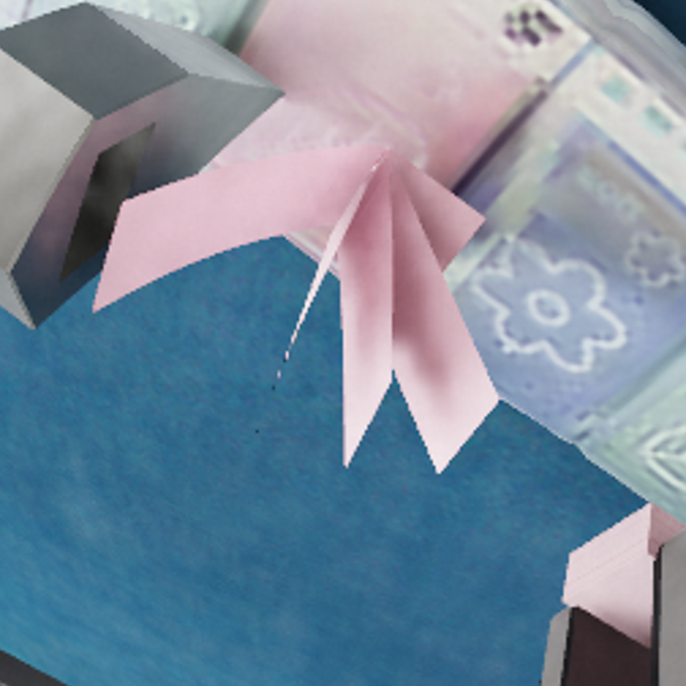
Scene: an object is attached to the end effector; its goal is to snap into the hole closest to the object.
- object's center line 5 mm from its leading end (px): (630, 568)
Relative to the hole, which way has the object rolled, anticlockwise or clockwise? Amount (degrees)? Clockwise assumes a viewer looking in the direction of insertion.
anticlockwise, 6°
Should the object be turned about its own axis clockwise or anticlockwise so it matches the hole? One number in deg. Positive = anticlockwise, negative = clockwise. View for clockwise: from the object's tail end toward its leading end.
-6
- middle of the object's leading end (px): (605, 553)
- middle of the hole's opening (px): (104, 202)
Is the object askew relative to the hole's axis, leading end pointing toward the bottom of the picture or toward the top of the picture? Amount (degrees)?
down, 1°
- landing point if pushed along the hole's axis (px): (98, 204)
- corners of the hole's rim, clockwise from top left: (98, 153), (157, 120), (110, 242), (57, 284)
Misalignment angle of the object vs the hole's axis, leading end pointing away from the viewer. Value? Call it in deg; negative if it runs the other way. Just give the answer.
-5
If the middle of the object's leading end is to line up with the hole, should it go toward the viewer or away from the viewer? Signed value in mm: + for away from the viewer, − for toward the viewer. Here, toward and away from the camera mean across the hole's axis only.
1.6
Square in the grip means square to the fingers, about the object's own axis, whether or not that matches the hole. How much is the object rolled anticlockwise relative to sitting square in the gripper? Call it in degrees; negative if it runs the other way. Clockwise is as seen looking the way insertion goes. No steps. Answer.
5
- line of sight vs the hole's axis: 69°
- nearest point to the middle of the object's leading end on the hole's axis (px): (604, 547)
